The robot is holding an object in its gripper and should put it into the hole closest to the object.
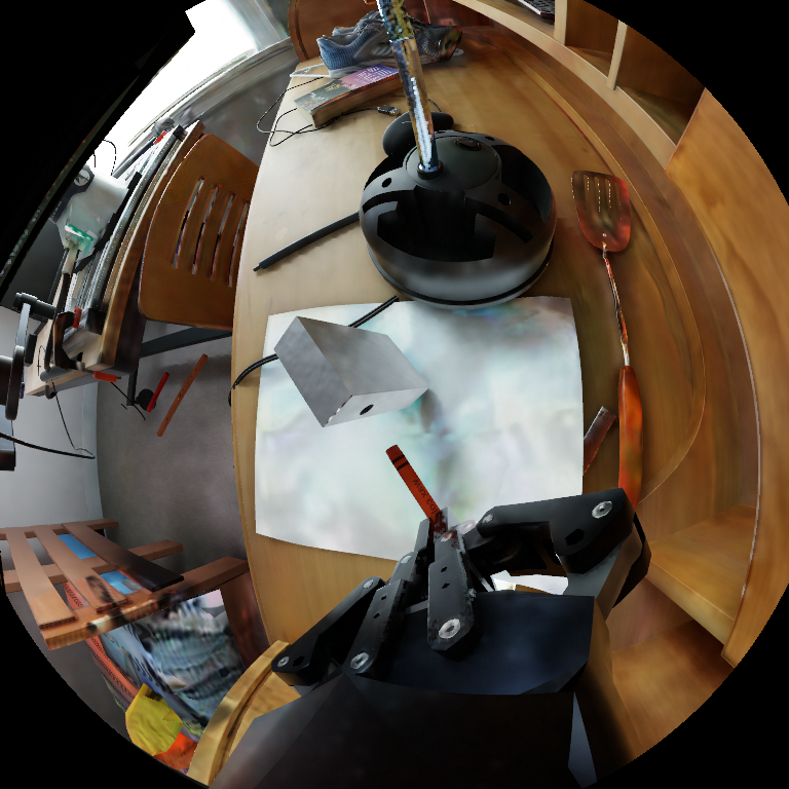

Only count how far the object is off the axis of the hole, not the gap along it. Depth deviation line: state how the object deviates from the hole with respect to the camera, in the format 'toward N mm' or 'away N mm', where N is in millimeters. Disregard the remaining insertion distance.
away 3 mm
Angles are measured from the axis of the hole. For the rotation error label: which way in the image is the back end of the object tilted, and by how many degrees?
Left, 4°
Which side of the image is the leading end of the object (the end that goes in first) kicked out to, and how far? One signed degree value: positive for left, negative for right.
-4°
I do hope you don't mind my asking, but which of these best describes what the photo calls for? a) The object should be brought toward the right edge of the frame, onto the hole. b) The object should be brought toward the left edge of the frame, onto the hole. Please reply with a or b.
a
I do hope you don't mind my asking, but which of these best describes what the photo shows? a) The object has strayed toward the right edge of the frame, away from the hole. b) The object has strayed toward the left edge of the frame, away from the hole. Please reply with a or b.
b
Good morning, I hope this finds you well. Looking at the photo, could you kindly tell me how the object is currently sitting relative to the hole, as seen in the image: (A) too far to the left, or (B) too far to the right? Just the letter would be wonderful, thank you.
A
